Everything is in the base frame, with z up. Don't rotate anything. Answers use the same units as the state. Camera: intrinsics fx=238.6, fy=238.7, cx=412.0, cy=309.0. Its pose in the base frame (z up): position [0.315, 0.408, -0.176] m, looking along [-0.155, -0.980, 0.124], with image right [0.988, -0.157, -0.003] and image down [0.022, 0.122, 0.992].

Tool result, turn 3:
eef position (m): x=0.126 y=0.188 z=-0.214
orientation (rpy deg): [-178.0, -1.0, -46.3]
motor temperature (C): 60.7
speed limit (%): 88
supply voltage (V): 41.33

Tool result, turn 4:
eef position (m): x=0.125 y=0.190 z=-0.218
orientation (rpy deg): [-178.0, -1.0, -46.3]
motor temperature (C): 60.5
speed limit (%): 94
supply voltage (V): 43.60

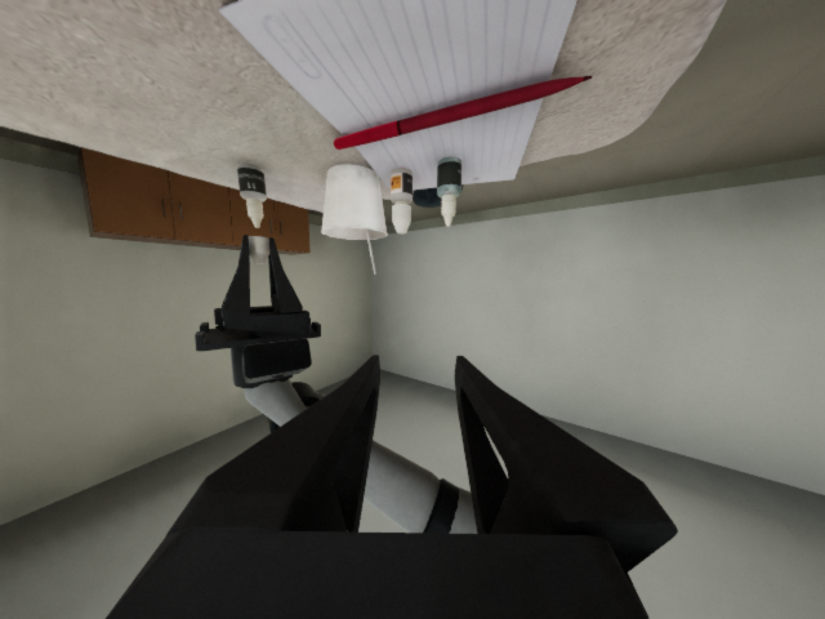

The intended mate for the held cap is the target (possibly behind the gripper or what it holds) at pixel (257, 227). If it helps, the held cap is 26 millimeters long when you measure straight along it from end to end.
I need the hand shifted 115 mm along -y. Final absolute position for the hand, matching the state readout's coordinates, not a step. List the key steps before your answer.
Now at x=0.125 y=0.190 z=-0.218
Move by x=0.000 y=-0.115 z=0.000
x: 0.125 + 0.000 = 0.125
y: 0.190 - 0.115 = 0.075
z: -0.218 + 0.000 = -0.218
Final answer: x=0.125 y=0.075 z=-0.218
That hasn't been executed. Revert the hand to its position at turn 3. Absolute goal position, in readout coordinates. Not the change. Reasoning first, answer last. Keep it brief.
Now at x=0.125 y=0.190 z=-0.218
Move by x=0.001 y=-0.002 z=0.004
x: 0.125 + 0.001 = 0.126
y: 0.190 - 0.002 = 0.188
z: -0.218 + 0.004 = -0.214
Final answer: x=0.126 y=0.188 z=-0.214
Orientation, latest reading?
[-178.0, -1.0, -46.3]
